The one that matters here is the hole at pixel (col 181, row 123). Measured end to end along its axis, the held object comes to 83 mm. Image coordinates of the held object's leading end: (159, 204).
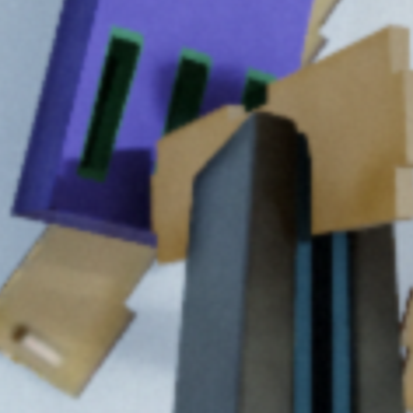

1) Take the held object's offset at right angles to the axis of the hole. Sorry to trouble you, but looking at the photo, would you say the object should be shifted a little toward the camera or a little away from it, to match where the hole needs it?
away
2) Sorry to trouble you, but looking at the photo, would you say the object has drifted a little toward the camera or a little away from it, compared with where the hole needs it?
toward
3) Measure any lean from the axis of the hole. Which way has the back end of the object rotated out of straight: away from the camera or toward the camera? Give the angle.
Away from the camera, 3°
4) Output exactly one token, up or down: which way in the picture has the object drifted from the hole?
down
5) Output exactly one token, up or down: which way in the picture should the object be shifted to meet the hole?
up
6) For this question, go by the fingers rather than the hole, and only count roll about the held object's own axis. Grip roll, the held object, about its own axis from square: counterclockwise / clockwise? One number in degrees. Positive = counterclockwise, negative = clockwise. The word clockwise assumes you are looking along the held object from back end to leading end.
12
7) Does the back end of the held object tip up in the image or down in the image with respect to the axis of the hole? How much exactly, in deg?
3° up
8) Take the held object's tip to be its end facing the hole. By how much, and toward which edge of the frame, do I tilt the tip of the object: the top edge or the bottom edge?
3° toward the top edge
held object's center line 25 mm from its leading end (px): (212, 185)
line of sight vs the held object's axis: 20°
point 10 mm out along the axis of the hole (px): (199, 117)
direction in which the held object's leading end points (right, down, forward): [-0.46, 0.13, 0.88]
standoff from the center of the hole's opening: 3 mm
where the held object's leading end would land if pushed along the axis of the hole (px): (154, 204)
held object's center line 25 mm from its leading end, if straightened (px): (206, 197)
